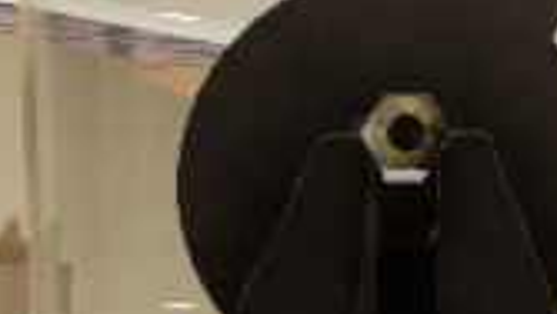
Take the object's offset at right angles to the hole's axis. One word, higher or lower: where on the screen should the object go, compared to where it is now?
lower
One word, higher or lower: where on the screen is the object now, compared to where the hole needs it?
higher
